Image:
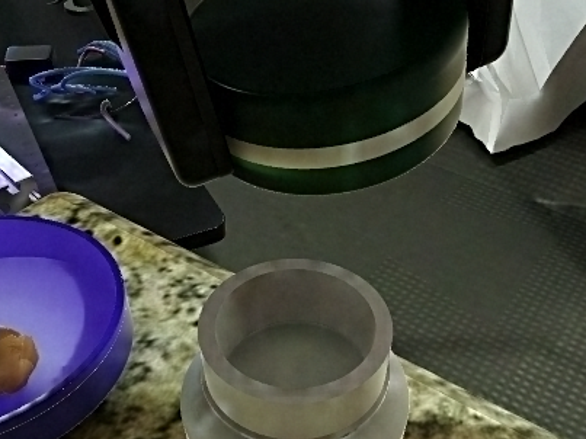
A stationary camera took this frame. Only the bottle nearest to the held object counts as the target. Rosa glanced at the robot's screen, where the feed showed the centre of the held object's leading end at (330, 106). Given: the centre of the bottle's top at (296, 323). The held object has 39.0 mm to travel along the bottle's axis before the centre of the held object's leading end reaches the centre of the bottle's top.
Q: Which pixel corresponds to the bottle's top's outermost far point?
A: (298, 258)
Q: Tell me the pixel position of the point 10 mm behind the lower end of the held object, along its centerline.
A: (321, 42)
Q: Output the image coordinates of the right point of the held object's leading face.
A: (461, 92)
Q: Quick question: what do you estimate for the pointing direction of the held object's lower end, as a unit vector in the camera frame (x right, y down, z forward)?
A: [0.12, 0.55, 0.83]
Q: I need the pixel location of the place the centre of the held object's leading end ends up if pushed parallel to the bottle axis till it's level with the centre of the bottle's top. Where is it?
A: (321, 290)
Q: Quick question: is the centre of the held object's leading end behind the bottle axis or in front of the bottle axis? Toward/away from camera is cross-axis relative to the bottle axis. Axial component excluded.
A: Behind
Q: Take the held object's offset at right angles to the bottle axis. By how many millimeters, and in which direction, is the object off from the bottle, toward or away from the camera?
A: 9.3 mm away from the camera
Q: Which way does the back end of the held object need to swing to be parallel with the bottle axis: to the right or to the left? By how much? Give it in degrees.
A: Right, 9°
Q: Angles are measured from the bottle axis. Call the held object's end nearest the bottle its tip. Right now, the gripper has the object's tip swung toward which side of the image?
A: Right
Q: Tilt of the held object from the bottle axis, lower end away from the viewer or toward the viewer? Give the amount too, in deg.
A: Away, 7°
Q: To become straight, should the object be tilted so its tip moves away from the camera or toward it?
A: It should be tilted so its tip moves toward the camera.
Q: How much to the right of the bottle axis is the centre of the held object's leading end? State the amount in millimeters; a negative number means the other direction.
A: +4.9
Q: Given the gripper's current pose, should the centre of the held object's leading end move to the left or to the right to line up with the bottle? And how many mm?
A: Left, 4.9 mm
